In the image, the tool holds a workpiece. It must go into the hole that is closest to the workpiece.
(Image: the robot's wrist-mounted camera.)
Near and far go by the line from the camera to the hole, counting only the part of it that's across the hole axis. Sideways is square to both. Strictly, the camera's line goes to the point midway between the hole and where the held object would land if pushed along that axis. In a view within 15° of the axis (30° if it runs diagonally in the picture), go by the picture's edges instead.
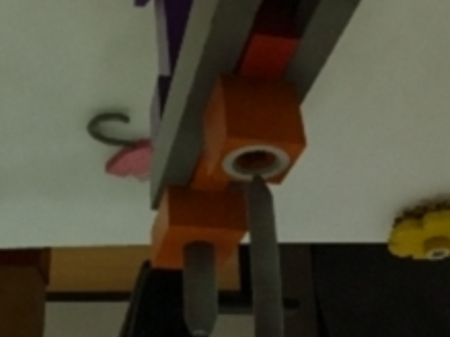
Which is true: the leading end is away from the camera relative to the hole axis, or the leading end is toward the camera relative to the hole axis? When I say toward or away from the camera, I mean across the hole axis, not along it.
away

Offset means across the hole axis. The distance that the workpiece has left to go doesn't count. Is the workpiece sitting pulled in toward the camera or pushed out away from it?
Pushed out away from the camera, 2.1 mm.

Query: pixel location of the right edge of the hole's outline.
(278, 161)

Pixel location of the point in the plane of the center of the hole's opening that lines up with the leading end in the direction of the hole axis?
(256, 168)

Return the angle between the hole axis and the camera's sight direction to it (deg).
60

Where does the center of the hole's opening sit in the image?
(256, 163)

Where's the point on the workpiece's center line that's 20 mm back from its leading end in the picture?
(264, 261)

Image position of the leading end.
(257, 176)
